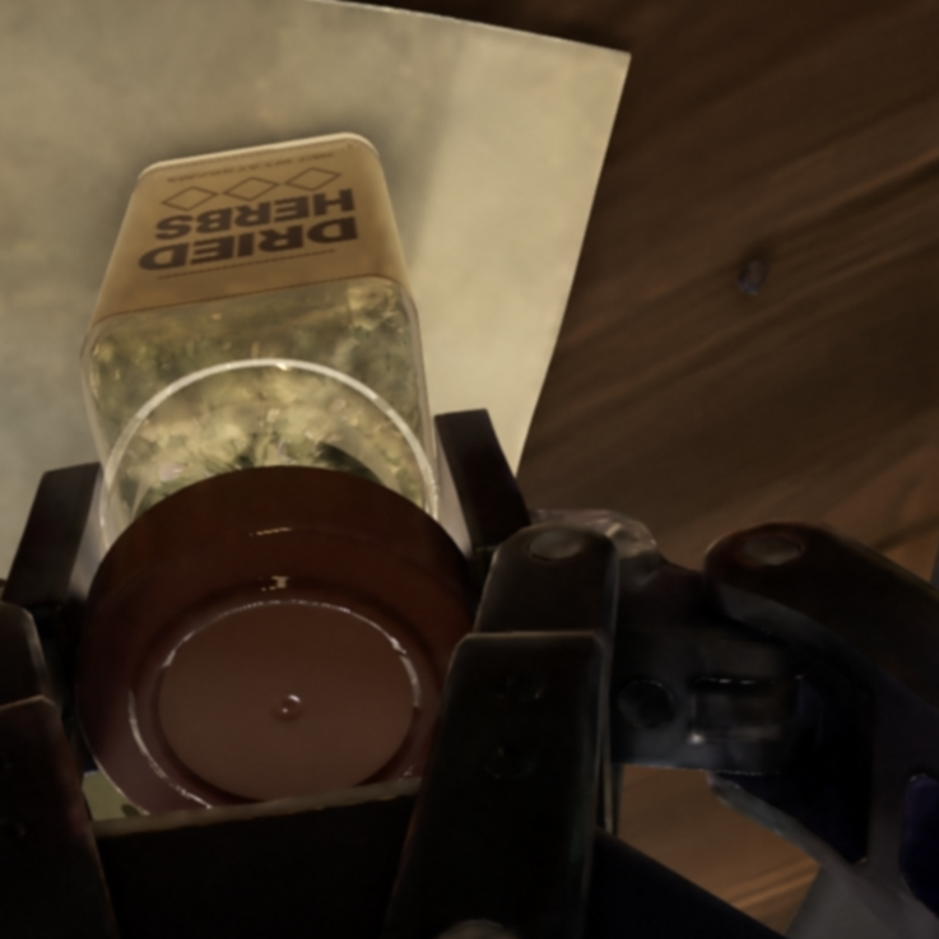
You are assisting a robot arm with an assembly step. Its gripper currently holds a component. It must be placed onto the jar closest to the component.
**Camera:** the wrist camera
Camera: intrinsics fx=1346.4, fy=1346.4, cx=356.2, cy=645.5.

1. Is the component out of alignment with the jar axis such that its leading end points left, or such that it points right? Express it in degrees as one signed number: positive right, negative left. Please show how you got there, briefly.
Leading end at [285, 639]
10 mm back along its center line: [287, 694]
If it were straight, that would be at [286, 691]
The difference has a component of 1.0 px right
At about 9.38 px/mm, that's 1.0 / 9.38 = 0.1 mm
Its rear end leans asin(0.1 / 10) = 1° that way, so its leading end points left
So: -1

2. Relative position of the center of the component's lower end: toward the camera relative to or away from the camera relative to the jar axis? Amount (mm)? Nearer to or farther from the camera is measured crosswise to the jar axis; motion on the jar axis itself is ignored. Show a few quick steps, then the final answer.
Leading end at [285, 639], jar at [270, 561]
Gap along the axis ≈ 5.0 mm
Pushed straight on, it lands at [285, 615]
Its miss has a component of 54.0 px away from the camera
Scale that way ≈ 7.45 px/mm
Offset = 54.0 / 7.45 = 7.2 mm
So: away, 7.2 mm

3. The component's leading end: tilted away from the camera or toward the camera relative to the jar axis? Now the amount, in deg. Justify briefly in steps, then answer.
If it were straight, the component would be seen about 34° from end-on
It's seen about 36° from end-on
Its rear end leans 36 - 34 = 2° away from the camera, so its leading end points toward the camera
So: toward, 2°
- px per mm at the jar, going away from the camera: 7.7
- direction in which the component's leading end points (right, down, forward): [-0.06, -0.59, 0.80]
